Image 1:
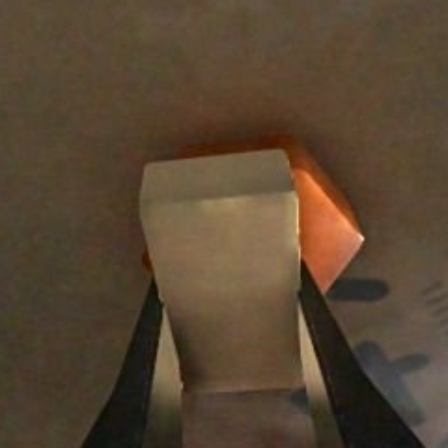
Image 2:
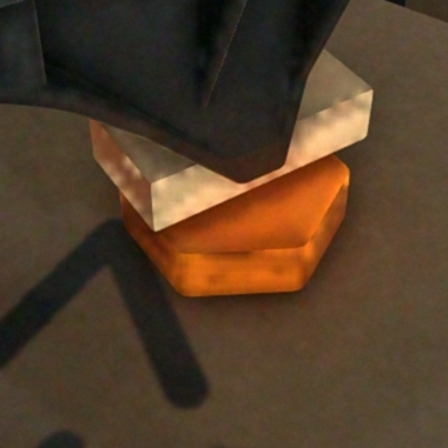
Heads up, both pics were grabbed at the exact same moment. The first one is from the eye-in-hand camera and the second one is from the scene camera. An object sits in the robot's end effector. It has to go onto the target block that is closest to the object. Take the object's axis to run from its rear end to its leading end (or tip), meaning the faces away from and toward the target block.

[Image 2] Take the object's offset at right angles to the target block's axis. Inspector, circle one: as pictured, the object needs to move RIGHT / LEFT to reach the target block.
Right

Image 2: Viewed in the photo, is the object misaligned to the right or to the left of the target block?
Left

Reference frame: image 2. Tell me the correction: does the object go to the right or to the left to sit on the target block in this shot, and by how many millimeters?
To the right, 0.8 millimeters

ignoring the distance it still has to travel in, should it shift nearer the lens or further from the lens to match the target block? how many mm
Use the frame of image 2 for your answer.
nearer the lens, 5.8 mm

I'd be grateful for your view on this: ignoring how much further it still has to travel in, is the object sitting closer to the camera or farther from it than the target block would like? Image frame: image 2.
farther
